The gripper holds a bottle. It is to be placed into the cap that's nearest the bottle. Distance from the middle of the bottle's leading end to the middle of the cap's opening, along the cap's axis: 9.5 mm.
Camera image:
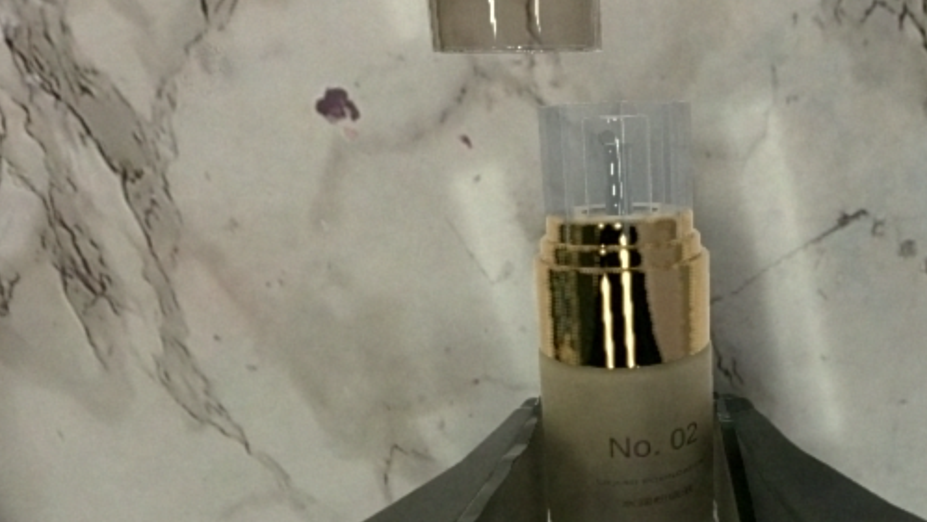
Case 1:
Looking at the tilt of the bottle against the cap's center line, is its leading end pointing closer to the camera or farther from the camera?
farther
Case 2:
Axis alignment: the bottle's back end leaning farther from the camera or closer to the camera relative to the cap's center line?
closer
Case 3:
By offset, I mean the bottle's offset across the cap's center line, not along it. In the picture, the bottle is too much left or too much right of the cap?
Too much right
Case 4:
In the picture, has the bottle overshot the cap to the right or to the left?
It has overshot to the right.
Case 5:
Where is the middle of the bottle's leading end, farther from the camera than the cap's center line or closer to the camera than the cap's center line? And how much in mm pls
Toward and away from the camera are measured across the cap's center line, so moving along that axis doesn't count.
Unclear from this view: somewhere between 29.0 mm closer and 6.0 mm closer. I'd look again from closer, or from another side.
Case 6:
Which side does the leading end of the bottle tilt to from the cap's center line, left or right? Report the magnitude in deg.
0 deg
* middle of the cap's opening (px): [518, 52]
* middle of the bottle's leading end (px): [614, 103]
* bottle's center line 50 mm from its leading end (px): [625, 362]
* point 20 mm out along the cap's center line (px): [525, 153]
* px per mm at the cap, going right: 5.1
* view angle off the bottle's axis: 88 deg
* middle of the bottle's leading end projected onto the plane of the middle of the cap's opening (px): [613, 48]
